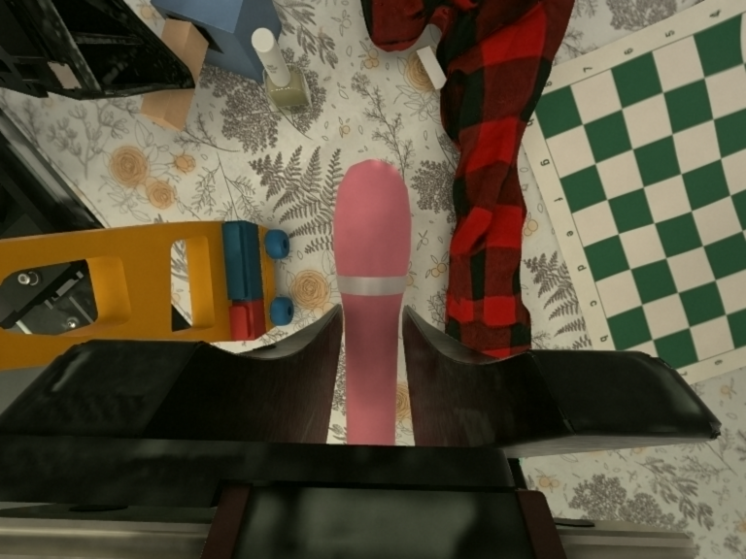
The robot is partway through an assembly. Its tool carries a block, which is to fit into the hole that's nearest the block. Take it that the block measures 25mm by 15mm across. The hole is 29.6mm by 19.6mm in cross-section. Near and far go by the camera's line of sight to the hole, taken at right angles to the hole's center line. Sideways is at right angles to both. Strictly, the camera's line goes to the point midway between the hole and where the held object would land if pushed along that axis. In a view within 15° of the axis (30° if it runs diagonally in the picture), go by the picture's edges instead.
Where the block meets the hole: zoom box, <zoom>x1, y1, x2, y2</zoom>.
<zoom>100, 0, 290, 190</zoom>
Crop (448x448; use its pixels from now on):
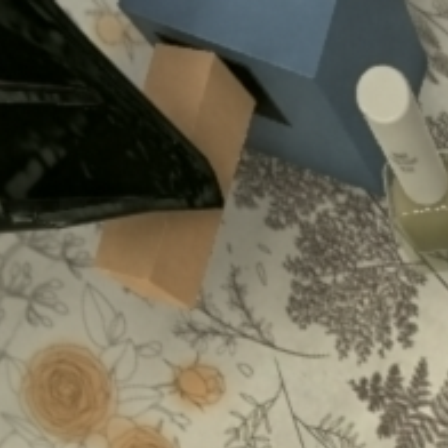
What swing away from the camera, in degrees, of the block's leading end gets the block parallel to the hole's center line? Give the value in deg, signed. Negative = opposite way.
-1
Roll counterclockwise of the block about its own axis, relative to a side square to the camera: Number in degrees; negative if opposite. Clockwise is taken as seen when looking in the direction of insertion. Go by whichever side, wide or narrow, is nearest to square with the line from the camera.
-32
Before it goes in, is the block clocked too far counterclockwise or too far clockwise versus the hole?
counterclockwise
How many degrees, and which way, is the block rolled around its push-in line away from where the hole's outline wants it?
11° counterclockwise.
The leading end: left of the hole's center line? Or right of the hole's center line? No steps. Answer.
Left
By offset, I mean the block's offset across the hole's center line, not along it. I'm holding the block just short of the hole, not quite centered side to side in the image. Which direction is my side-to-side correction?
Rightward.
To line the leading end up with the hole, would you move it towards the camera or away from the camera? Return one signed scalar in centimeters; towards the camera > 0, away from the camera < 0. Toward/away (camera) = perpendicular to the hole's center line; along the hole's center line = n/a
-0.1
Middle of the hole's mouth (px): (227, 82)
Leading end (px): (207, 72)
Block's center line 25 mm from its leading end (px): (186, 146)
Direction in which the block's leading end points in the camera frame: [0.33, -0.94, -0.05]
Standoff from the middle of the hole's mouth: 0.2 cm
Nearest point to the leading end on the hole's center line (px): (225, 88)
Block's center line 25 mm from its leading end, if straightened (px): (187, 147)
